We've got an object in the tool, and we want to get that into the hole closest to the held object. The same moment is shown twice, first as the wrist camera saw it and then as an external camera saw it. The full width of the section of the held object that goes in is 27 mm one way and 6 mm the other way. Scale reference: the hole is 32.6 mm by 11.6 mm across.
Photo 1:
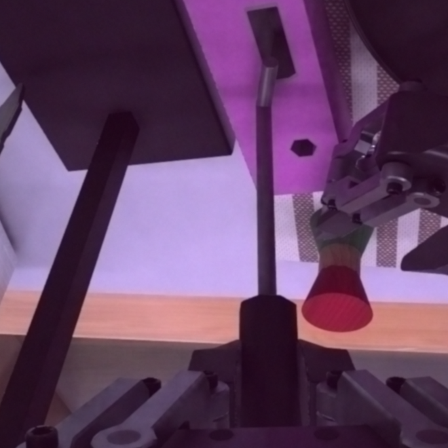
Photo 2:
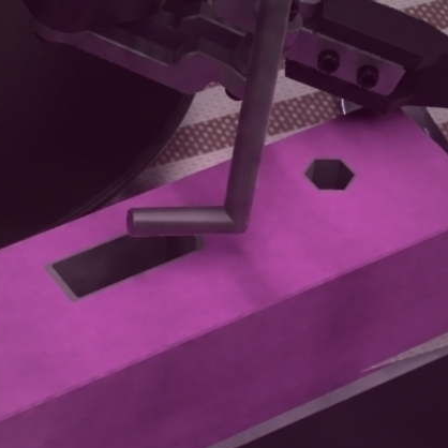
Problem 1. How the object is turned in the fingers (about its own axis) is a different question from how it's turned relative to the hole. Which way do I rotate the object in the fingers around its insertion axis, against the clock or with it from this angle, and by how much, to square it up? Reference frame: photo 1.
Against the clock, 5.9°
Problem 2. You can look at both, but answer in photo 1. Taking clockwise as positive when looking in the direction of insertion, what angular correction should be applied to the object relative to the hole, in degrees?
-20.8°
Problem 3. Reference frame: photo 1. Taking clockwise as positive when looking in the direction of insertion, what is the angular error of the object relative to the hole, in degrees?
20.8°
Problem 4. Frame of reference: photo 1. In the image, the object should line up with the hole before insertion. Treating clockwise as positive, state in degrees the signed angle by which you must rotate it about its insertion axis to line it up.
-20.8°
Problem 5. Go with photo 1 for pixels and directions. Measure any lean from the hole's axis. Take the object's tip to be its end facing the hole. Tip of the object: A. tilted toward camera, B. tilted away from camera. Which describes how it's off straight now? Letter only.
A
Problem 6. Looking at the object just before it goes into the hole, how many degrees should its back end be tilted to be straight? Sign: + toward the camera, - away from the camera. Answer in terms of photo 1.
+5.6°
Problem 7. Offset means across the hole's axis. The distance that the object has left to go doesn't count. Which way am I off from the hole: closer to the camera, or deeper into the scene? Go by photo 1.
Deeper into the scene.
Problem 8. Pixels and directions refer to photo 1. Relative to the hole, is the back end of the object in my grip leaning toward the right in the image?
Yes
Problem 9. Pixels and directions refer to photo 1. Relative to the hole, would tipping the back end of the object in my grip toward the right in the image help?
No
